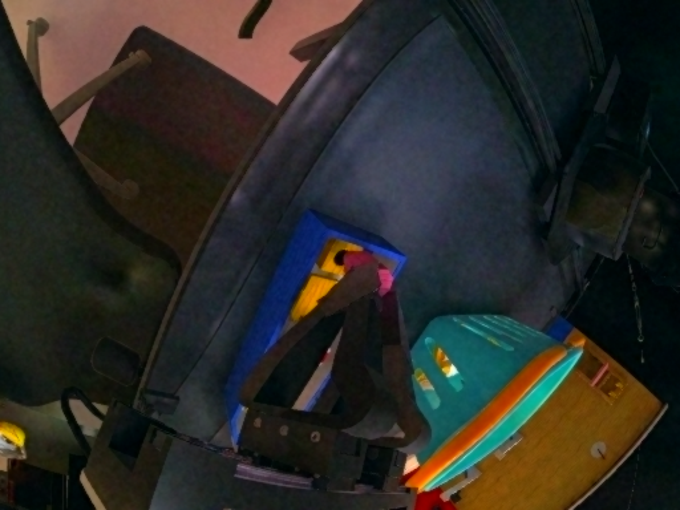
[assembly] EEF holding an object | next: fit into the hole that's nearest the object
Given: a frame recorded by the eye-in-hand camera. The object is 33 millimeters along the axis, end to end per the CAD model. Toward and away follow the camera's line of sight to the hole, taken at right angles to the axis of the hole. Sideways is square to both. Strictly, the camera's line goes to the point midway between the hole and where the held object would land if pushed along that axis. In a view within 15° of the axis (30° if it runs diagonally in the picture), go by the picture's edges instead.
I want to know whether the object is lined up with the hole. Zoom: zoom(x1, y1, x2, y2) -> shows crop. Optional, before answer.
zoom(290, 170, 430, 310)
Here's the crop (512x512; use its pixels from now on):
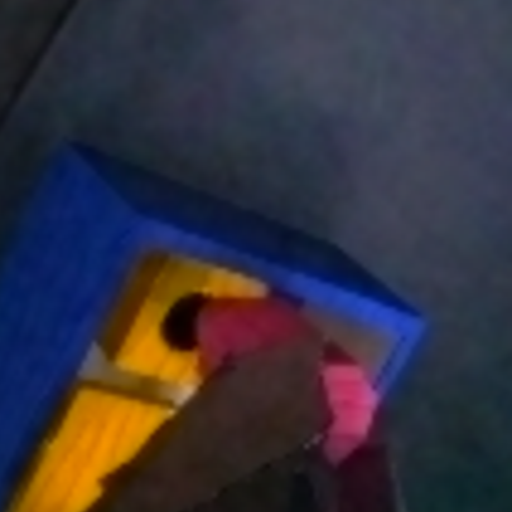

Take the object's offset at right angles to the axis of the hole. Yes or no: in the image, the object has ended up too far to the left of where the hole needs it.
No

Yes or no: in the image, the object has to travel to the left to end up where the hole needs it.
Yes

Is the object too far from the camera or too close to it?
Too close to the camera, by 5.1 mm.

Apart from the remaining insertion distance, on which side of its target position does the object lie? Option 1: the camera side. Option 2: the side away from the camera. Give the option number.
1

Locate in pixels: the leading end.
(218, 318)

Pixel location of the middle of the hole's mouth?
(193, 325)

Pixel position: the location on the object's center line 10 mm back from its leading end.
(246, 345)

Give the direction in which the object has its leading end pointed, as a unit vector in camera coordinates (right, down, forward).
[-0.40, -0.41, 0.82]

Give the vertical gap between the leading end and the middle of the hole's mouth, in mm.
8.7

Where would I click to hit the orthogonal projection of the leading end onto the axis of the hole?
(217, 351)

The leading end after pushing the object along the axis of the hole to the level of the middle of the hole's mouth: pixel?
(194, 292)
